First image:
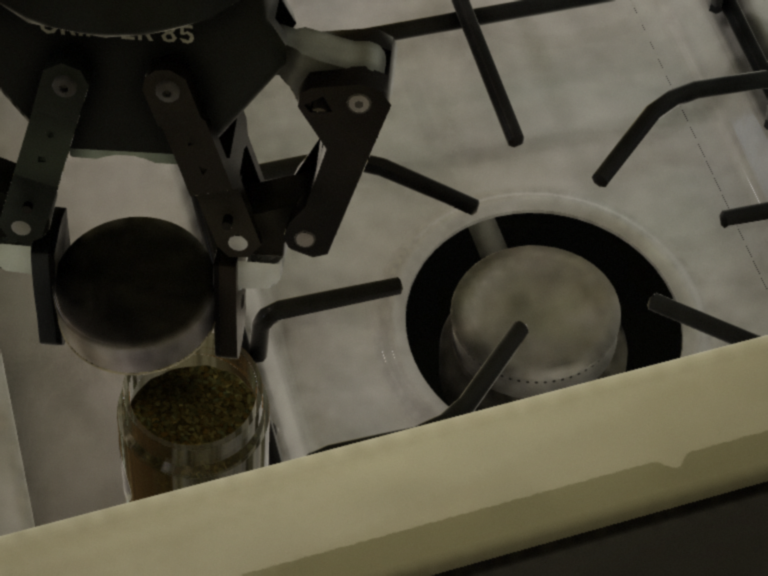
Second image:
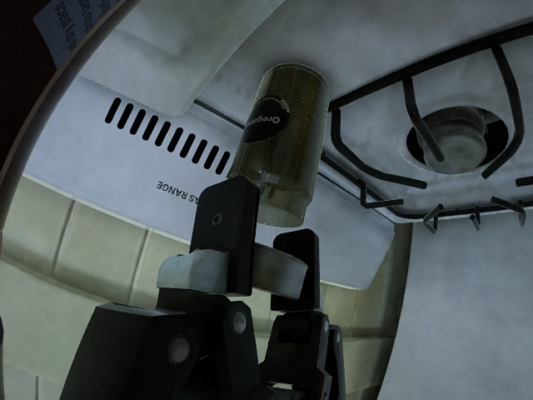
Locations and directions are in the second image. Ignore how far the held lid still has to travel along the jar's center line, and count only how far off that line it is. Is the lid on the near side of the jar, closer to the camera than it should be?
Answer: Yes
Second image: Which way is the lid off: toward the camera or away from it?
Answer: Toward the camera, 21 mm.
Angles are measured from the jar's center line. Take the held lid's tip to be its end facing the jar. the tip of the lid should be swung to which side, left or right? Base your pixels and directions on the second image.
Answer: left
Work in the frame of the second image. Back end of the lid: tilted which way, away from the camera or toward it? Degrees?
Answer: Toward the camera, 3°
